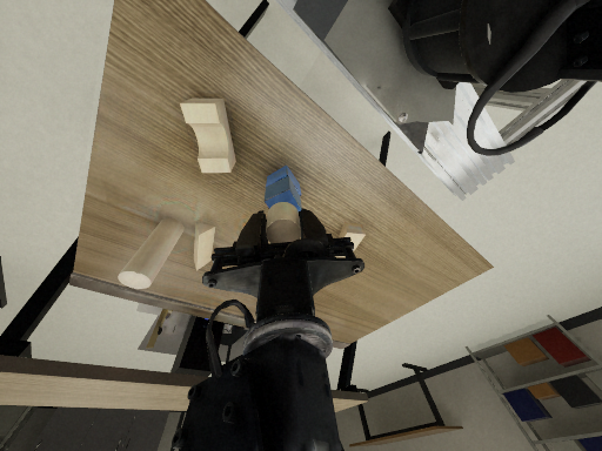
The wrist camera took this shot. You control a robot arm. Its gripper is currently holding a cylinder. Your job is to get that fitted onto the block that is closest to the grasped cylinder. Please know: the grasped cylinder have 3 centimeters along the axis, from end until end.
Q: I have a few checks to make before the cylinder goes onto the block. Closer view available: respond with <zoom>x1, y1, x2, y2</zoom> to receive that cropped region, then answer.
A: <zoom>240, 150, 360, 270</zoom>
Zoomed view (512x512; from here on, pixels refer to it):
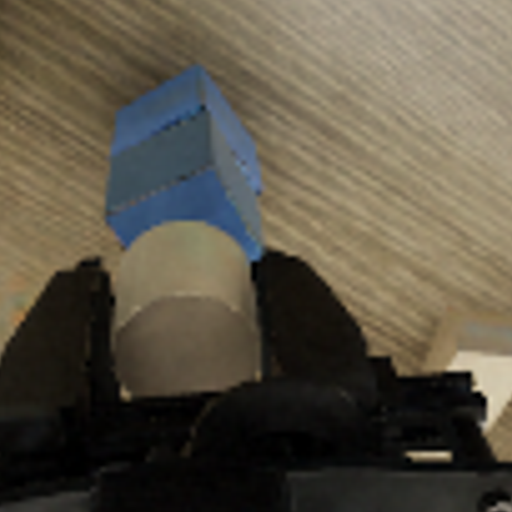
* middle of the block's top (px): (185, 239)
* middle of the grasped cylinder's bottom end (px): (185, 279)
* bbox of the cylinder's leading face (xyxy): [118, 220, 251, 334]
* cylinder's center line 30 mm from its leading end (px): (187, 358)
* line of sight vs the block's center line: 33°
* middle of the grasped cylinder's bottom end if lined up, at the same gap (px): (186, 277)
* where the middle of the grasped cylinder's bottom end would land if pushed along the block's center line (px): (184, 241)

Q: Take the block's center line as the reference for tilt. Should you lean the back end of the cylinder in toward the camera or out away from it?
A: away

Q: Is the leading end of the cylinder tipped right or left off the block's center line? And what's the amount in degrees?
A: 0°
